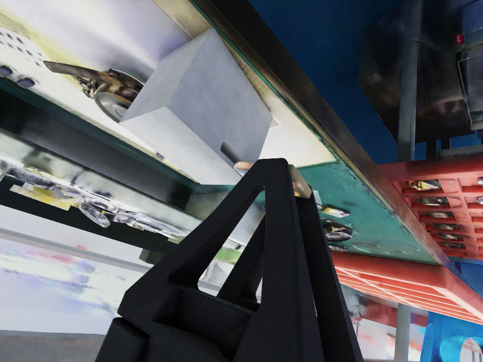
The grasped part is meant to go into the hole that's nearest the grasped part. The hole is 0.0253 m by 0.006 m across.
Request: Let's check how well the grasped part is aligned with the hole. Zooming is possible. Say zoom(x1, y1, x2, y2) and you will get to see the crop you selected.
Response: zoom(210, 100, 330, 220)
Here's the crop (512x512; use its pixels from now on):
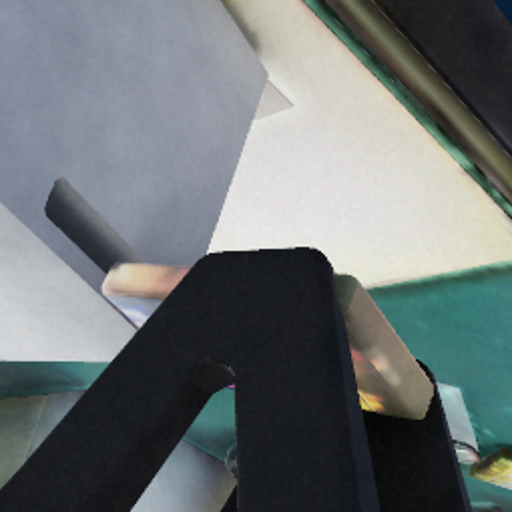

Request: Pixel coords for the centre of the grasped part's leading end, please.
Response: [155, 326]

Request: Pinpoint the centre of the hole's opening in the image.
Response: [109, 250]

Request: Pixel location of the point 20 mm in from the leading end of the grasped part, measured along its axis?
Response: [287, 340]

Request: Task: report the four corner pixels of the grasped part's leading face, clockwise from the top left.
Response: [110, 258], [208, 356], [195, 386], [95, 290]

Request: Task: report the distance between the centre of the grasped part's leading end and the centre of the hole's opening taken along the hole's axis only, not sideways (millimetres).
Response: 6.2

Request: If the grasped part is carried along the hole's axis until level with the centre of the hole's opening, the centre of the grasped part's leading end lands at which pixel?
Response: [118, 326]

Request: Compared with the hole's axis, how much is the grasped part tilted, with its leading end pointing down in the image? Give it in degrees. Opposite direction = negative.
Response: -5.2

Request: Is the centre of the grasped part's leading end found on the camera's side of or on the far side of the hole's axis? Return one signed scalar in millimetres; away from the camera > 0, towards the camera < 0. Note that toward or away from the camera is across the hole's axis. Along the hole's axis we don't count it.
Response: 1.2

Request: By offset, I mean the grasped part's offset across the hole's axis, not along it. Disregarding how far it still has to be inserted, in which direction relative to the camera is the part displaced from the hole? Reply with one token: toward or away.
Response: away

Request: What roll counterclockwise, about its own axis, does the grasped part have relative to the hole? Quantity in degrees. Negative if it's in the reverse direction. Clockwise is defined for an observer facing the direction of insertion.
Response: -0.3

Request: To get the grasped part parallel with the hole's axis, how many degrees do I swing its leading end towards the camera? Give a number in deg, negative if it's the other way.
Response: 3.3

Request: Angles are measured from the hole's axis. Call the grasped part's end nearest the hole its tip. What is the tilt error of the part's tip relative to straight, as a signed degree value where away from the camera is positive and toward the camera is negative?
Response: +3.3°

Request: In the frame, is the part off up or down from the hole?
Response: down

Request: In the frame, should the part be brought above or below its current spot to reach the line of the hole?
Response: Above
